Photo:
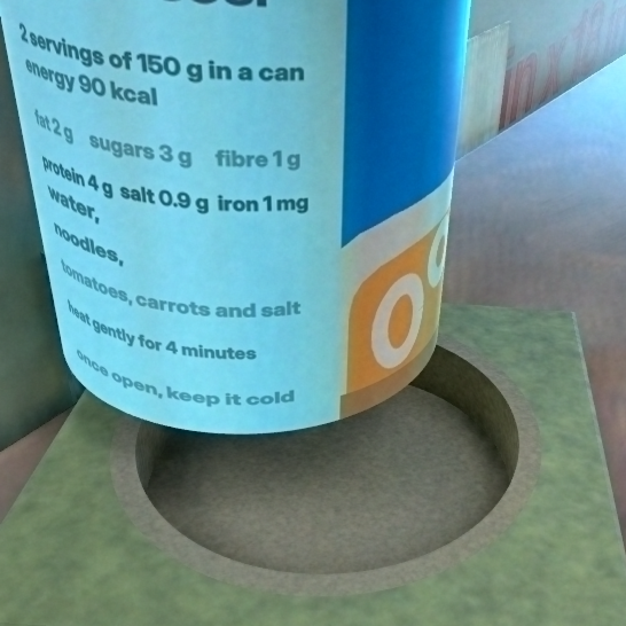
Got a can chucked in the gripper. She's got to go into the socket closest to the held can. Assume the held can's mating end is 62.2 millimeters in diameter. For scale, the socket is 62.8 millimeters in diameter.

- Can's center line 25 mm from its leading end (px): [253, 185]
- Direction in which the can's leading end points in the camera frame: [-0.08, 0.84, 0.53]
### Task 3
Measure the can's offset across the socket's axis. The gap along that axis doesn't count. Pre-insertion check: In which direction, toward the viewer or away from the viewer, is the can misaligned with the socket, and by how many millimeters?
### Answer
Away from the viewer, 15 mm
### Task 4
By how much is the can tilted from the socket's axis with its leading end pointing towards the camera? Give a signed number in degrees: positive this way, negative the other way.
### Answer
1
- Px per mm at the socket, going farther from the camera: 3.8
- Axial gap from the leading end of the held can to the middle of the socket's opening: 12 mm
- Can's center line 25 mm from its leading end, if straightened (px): [249, 185]
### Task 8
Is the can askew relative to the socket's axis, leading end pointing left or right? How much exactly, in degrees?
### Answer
1° left
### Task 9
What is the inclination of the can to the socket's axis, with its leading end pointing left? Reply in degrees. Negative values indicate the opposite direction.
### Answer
1
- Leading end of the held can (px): [258, 320]
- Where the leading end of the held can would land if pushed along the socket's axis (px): [261, 375]
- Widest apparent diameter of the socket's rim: 384 px
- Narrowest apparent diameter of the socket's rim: 248 px
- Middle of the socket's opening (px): [332, 426]
